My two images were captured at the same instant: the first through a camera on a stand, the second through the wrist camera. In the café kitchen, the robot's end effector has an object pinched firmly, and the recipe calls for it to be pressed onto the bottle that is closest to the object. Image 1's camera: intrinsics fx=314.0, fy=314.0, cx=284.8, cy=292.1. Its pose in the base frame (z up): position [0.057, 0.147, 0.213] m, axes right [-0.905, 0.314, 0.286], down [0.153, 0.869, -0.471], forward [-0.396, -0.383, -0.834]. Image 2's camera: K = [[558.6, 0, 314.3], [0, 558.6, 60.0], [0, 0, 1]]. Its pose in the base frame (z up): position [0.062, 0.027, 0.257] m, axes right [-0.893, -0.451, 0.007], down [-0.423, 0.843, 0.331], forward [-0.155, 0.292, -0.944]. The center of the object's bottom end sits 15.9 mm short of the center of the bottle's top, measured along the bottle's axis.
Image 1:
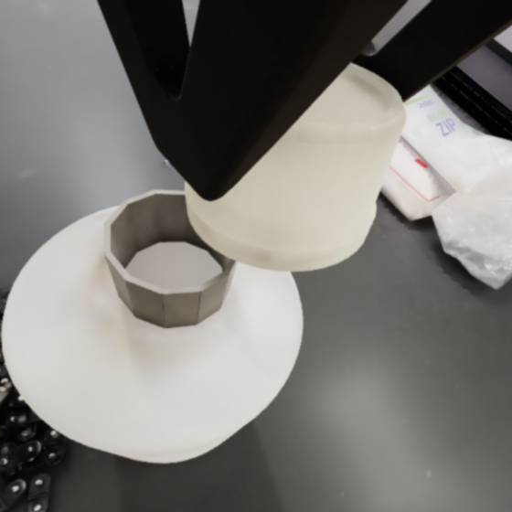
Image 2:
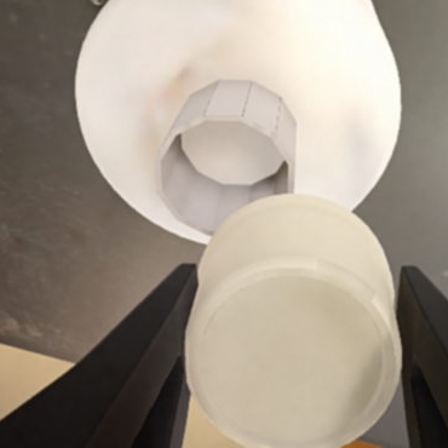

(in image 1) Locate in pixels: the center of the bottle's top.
(175, 237)
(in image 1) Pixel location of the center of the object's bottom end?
(280, 209)
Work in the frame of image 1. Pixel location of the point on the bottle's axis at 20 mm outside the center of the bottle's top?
(175, 173)
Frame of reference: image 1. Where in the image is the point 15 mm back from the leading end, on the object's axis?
(290, 144)
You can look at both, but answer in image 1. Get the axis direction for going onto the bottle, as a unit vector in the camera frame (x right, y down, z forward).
[-0.29, 0.47, 0.83]
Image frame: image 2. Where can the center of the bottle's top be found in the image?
(224, 177)
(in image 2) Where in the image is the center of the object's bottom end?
(295, 283)
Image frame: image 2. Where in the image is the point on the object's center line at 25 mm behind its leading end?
(291, 362)
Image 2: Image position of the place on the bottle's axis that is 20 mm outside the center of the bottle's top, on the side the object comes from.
(209, 232)
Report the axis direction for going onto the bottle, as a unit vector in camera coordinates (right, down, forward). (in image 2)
[-0.01, -0.33, 0.94]
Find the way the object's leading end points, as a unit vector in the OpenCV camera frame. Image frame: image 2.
[-0.01, -0.13, 0.99]
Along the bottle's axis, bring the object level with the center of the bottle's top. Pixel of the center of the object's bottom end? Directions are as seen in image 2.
(297, 235)
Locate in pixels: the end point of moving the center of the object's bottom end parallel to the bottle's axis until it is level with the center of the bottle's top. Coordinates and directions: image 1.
(264, 250)
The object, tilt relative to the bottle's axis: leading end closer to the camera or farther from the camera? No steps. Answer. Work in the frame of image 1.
Closer
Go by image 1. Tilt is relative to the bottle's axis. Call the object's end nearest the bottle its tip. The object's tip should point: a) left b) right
a
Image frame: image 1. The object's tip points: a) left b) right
b
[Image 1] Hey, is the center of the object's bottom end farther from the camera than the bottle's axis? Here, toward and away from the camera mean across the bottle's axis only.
Yes
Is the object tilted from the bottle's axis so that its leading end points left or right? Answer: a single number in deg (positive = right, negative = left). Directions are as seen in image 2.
1
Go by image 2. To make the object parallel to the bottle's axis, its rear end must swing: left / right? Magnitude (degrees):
Right, 1°
